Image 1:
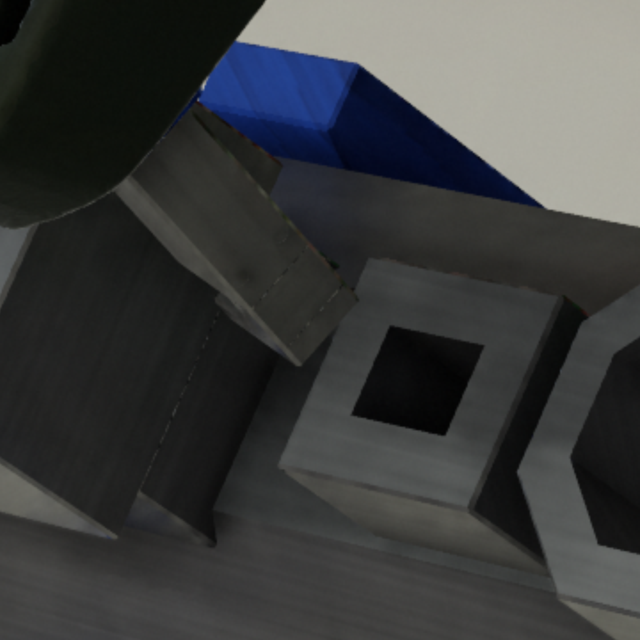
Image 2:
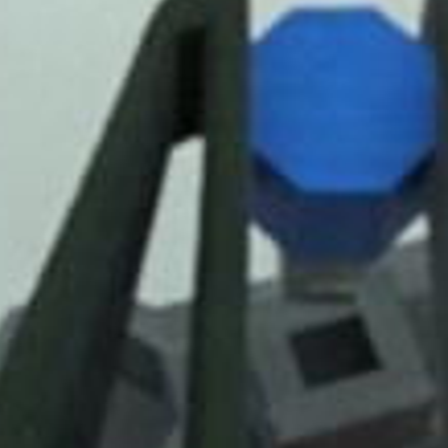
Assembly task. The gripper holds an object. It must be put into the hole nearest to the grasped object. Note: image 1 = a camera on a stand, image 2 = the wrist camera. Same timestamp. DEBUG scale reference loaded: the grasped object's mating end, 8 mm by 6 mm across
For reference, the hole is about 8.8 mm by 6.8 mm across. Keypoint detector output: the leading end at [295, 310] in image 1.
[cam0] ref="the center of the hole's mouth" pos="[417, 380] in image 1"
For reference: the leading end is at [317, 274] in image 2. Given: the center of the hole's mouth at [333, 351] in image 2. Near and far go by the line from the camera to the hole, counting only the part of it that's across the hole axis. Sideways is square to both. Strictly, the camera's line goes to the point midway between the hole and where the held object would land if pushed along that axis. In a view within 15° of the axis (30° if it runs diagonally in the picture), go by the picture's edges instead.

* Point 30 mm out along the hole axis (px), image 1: [148, 184]
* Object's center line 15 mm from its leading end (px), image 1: [183, 185]
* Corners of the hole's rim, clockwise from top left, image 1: [390, 324], [485, 344], [445, 437], [350, 415]
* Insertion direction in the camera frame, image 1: [0.59, 0.41, 0.70]
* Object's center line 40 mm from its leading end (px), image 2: [337, 107]
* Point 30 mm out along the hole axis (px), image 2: [355, 210]
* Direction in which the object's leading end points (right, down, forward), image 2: [0.06, 0.56, 0.82]
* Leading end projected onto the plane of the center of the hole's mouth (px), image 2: [308, 342]
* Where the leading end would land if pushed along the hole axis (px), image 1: [431, 408]

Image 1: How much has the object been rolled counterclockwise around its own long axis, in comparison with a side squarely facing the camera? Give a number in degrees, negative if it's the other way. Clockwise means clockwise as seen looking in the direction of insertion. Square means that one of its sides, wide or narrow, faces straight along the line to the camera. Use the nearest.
9.2

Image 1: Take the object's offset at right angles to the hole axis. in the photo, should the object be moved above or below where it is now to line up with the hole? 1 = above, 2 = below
1

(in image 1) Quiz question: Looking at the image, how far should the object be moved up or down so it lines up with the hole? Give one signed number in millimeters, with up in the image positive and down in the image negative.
+1 mm

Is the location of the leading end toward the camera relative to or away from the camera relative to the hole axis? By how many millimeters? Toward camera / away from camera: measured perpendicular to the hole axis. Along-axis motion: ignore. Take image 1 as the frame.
Toward, 3 mm

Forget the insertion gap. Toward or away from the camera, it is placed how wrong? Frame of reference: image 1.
Too much toward the camera

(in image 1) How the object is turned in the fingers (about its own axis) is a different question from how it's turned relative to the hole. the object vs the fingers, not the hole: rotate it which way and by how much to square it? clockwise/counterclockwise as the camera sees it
clockwise, 2.8°

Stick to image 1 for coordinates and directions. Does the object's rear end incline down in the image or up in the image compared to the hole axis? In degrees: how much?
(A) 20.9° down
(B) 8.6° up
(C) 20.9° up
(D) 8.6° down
B

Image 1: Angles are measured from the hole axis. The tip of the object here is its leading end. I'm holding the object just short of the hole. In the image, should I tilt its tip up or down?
Up

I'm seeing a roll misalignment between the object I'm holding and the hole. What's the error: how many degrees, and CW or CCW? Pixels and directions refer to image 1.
16.5° CW

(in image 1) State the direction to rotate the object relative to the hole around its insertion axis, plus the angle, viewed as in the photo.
counterclockwise, 16.5°

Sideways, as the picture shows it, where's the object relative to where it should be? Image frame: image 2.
Too far left

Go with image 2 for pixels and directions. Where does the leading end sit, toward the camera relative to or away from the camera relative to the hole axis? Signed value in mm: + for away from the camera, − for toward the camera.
0
